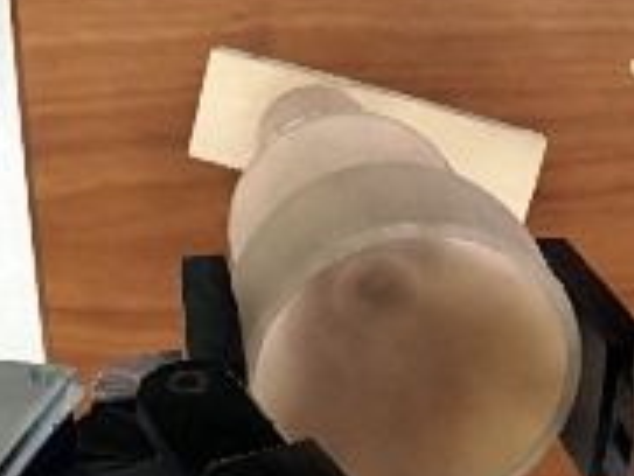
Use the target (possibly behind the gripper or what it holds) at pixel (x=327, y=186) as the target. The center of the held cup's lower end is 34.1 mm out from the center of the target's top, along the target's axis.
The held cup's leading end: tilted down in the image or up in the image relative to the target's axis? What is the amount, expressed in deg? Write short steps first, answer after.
Leading end at (345, 221)
50 mm back along its center line: (402, 358)
If it were straight, that would be at (304, 291)
The difference has a component of 65.7 px down in the image
At about 7.16 px/mm, that's 65.7 / 7.16 = 9.2 mm
Its back end leans asin(9.2 / 50) = 11° that way, so its leading end points up in the image
Answer: 11° up
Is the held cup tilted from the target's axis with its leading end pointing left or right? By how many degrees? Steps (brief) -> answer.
Leading end at (345, 221)
50 mm back along its center line: (402, 358)
If it were straight, that would be at (304, 291)
The difference has a component of 99.5 px right
At about 7.42 px/mm, that's 99.5 / 7.42 = 13.4 mm
Its back end leans asin(13.4 / 50) = 16° that way, so its leading end points left
Answer: 16° left
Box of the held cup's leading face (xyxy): [228, 108, 458, 325]
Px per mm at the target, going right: 4.8
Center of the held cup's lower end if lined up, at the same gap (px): (303, 217)
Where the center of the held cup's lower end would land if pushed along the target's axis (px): (363, 189)
